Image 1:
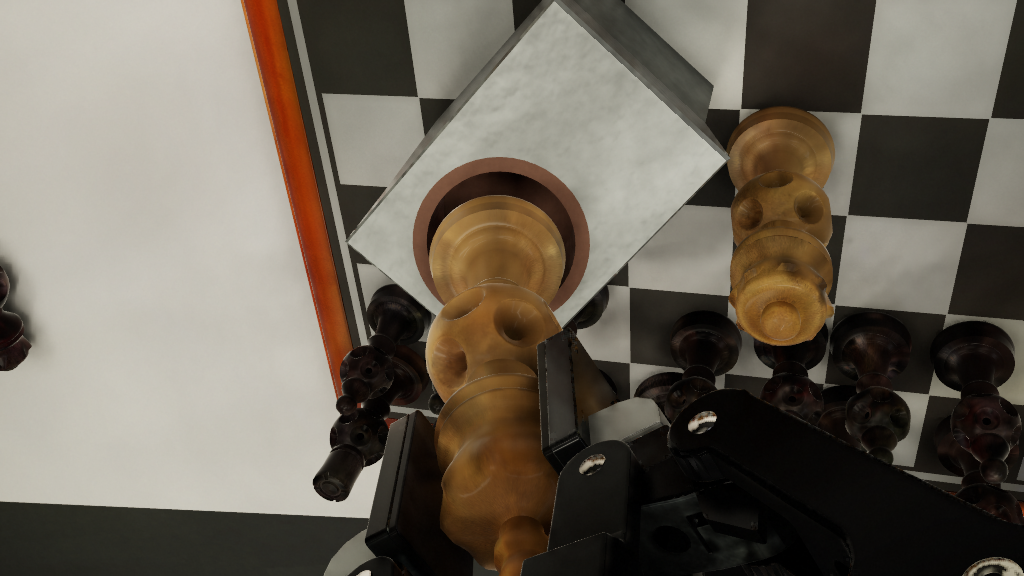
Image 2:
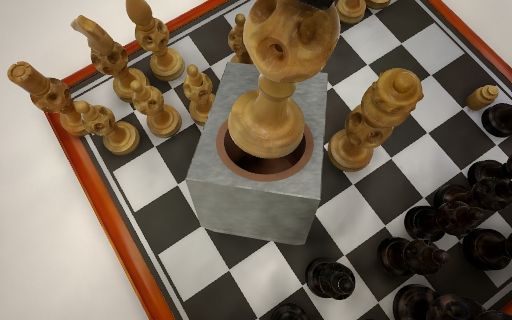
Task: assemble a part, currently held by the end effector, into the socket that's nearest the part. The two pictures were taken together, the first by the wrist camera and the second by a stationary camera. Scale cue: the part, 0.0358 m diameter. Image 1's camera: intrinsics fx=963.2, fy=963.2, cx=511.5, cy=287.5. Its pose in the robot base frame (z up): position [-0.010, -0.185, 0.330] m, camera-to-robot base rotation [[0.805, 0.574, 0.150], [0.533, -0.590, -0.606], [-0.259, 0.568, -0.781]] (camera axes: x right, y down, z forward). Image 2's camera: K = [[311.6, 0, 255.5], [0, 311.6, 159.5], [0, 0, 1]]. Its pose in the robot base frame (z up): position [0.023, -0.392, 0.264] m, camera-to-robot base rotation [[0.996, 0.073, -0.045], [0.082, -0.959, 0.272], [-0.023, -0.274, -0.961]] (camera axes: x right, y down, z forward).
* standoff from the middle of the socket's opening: 0.0095 m
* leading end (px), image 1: (497, 255)
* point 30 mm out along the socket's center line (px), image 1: (491, 280)
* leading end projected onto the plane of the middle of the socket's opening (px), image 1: (500, 245)
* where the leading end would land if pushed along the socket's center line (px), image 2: (264, 140)
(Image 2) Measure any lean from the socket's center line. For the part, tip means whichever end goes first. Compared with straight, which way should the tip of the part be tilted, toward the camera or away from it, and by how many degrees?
Toward the camera, 4°
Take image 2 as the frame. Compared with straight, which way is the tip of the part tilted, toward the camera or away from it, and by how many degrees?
Away from the camera, 4°
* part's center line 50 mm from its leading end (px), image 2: (289, 38)
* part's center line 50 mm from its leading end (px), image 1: (497, 352)
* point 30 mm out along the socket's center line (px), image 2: (266, 95)
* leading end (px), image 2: (265, 128)
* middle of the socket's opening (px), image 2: (264, 140)
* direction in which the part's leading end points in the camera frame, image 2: [-0.14, 0.52, 0.84]
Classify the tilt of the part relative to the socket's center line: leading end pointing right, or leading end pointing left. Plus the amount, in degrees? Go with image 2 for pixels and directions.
left, 8°
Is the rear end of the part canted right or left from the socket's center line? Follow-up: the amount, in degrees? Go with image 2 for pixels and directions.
right, 8°
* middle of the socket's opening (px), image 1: (500, 244)
